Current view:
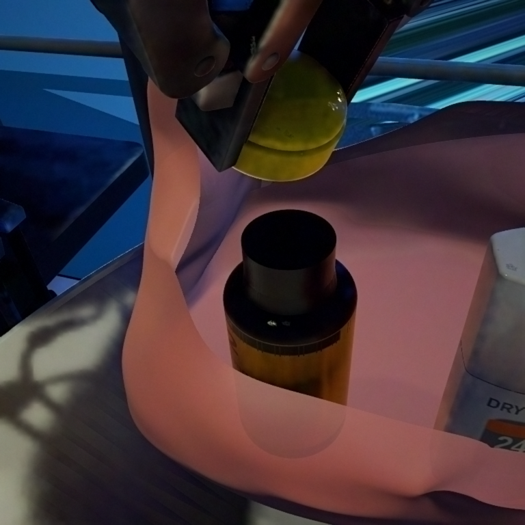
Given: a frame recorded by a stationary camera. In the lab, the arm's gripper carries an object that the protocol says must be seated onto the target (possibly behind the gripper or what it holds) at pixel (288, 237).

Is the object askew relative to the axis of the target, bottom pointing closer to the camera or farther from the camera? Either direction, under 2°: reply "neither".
Farther
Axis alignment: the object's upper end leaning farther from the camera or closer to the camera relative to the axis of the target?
Closer
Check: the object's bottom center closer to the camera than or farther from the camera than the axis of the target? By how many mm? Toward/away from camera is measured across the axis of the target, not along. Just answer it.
Farther, 7 mm
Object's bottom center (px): (268, 127)
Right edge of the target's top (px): (336, 236)
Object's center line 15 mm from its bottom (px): (280, 88)
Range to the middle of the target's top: 17.8 cm
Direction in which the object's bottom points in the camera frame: [-0.21, 0.50, 0.84]
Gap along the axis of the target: 37 mm
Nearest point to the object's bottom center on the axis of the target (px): (286, 137)
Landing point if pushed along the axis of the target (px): (272, 226)
